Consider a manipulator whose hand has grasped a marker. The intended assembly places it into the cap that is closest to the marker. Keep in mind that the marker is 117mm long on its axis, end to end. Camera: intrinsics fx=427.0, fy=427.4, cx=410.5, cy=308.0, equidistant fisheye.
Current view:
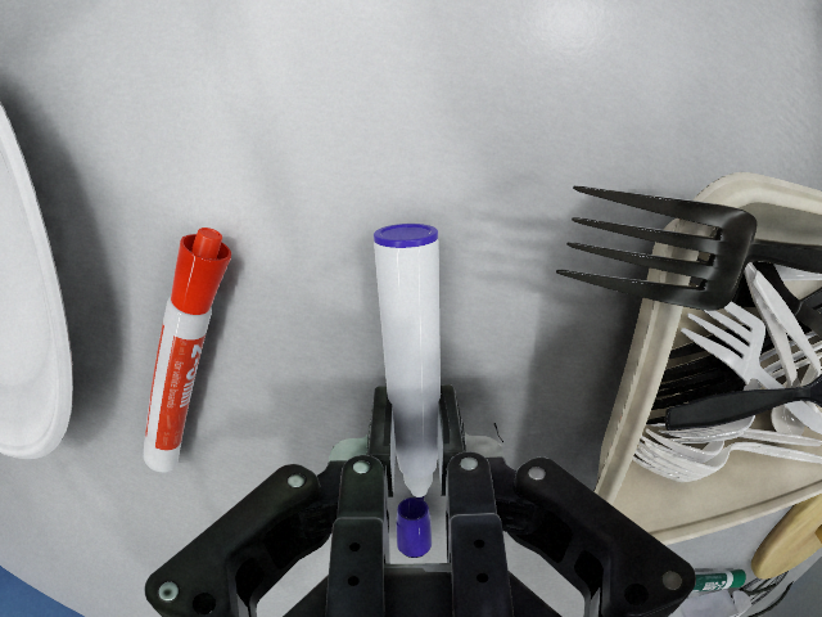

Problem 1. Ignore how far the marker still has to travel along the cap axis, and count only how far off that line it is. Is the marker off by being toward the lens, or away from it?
Toward the lens, 5.1 mm.
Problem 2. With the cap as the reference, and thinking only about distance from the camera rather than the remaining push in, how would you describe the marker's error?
Closer to the camera than the target
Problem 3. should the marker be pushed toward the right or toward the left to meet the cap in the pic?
toward the left
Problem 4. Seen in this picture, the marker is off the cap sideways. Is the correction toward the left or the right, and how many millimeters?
Toward the left, 3.5 mm
